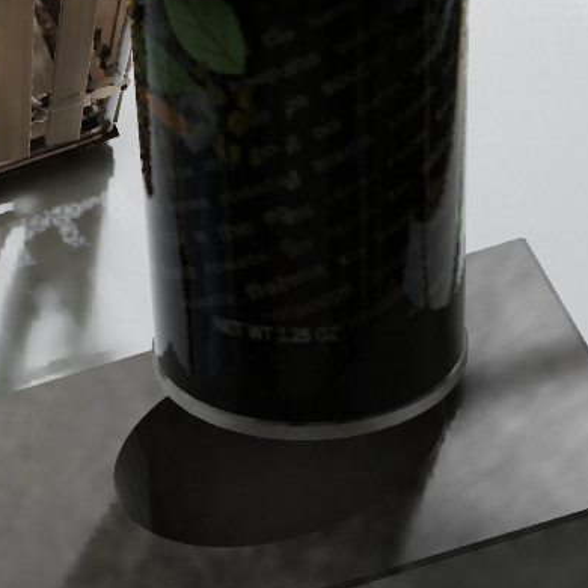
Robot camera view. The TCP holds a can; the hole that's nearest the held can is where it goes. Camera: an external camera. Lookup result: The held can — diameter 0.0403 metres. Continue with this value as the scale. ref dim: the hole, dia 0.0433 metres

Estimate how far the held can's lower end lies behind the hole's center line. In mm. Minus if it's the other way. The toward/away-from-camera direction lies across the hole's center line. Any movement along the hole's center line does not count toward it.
7.3

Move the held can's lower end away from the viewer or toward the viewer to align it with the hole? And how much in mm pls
Toward, 7.3 mm

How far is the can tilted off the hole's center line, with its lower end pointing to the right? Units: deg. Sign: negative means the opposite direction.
-12
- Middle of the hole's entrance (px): (277, 437)
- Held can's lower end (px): (309, 354)
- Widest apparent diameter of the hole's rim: 342 px
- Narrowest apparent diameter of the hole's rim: 188 px
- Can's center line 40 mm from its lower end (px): (300, 66)
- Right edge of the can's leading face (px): (463, 337)
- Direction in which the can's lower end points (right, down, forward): [0.05, 0.85, 0.52]
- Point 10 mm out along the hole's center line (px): (257, 373)
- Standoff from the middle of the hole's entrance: 6.1 mm
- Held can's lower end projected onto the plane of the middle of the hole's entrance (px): (320, 392)
